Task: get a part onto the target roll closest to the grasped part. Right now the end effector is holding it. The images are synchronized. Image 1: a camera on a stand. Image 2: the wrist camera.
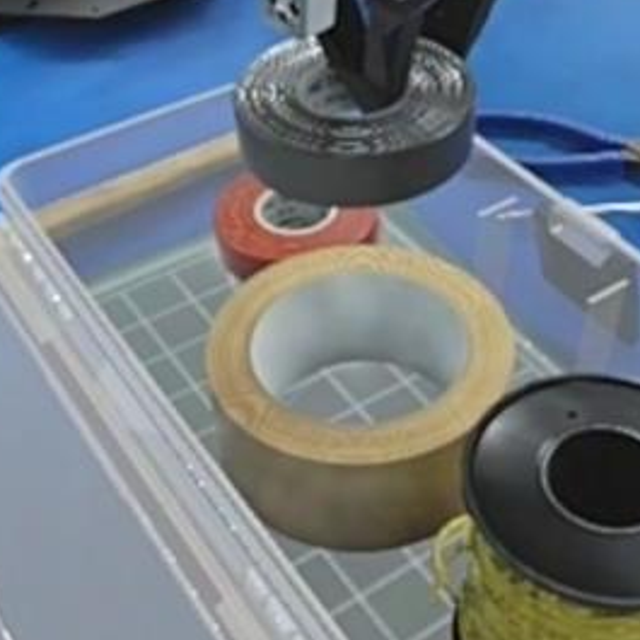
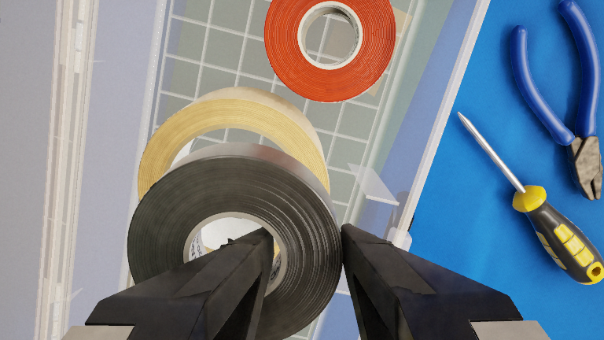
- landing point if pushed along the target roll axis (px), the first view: [361, 307]
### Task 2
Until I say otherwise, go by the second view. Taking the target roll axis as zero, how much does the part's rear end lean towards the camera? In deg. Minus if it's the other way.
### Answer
0
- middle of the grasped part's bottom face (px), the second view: [242, 235]
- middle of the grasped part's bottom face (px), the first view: [356, 138]
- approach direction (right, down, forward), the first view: [0.01, 0.76, 0.66]
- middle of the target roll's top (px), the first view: [359, 342]
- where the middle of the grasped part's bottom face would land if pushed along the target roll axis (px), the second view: [258, 174]
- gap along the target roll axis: 75 mm
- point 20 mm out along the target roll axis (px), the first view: [358, 301]
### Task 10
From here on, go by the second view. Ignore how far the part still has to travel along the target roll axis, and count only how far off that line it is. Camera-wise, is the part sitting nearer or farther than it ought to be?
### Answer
nearer
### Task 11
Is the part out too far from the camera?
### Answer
No
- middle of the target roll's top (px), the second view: [234, 193]
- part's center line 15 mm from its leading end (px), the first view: [354, 98]
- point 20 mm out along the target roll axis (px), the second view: [228, 207]
